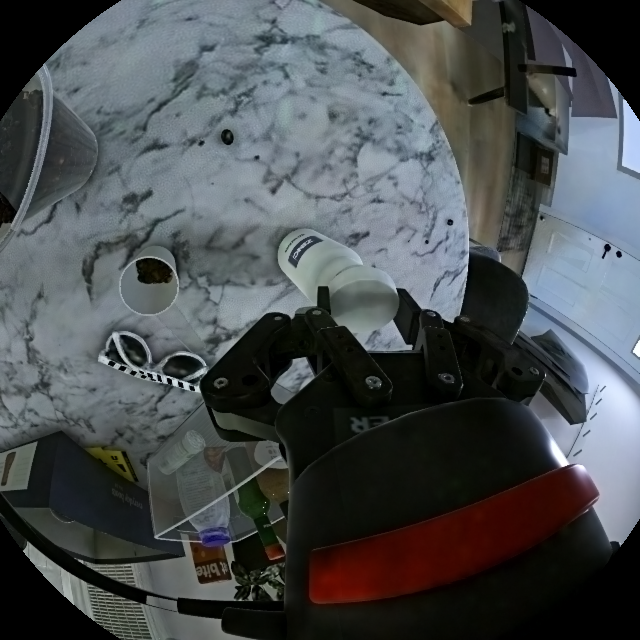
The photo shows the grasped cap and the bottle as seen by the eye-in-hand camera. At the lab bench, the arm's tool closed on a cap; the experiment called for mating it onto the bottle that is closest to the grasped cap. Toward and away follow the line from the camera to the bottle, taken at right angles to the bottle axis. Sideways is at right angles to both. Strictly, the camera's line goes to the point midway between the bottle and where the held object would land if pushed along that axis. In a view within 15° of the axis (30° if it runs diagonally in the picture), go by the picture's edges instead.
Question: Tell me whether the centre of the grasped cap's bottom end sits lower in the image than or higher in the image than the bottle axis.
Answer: Higher
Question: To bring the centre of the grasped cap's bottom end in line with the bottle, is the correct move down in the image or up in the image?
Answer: Down
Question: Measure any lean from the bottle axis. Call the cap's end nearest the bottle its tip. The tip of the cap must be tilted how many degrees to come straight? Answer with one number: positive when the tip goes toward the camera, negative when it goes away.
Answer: +11°
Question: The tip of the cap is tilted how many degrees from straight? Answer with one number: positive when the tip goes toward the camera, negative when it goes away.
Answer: -11°
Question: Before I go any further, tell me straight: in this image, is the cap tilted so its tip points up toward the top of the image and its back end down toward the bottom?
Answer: Yes
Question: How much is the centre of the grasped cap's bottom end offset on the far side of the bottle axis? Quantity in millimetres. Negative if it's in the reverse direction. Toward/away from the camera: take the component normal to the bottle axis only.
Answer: -3.7
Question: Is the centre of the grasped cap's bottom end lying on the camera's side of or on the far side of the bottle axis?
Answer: Camera's side
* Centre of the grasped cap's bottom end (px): [361, 295]
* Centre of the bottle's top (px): [351, 291]
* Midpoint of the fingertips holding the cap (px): [360, 299]
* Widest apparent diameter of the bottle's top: 57 px
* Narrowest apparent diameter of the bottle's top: 42 px
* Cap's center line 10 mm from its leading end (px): [363, 305]
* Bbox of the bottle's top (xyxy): [326, 264, 374, 316]
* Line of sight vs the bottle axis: 42°
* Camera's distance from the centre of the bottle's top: 18.5 cm
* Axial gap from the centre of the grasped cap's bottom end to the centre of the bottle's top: 13.5 mm
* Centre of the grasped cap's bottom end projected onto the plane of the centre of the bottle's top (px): [350, 287]
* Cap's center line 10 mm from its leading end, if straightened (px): [369, 301]
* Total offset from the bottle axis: 4.1 mm
